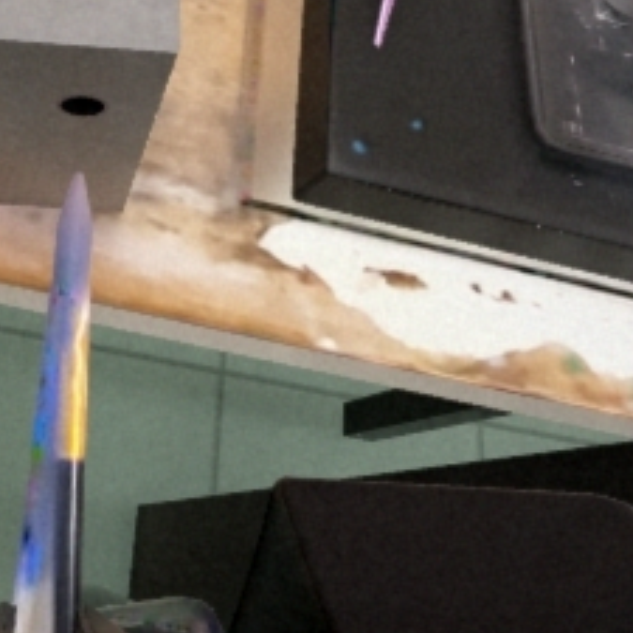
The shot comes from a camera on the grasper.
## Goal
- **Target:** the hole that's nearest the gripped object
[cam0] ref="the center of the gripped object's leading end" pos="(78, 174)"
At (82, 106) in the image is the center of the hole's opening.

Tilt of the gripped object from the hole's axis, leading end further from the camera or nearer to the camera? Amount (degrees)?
0°
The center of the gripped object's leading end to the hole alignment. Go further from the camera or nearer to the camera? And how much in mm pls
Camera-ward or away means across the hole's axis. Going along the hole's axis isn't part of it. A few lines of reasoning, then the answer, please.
Leading end at (78, 174), hole at (82, 106)
Gap along the axis ≈ 12.1 mm
Pushed straight in, it lands at (81, 116)
Its miss has a component of 10.1 px further from the camera
Scale that way ≈ 2.18 px/mm
Offset = 10.1 / 2.18 = 4.6 mm
Answer: 4.6 mm nearer
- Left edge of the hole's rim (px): (59, 105)
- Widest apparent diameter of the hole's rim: 44 px
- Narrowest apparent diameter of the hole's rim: 19 px
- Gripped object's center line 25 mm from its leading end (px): (69, 307)
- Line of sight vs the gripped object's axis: 69°
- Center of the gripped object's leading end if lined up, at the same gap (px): (79, 165)
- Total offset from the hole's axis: 4.6 mm
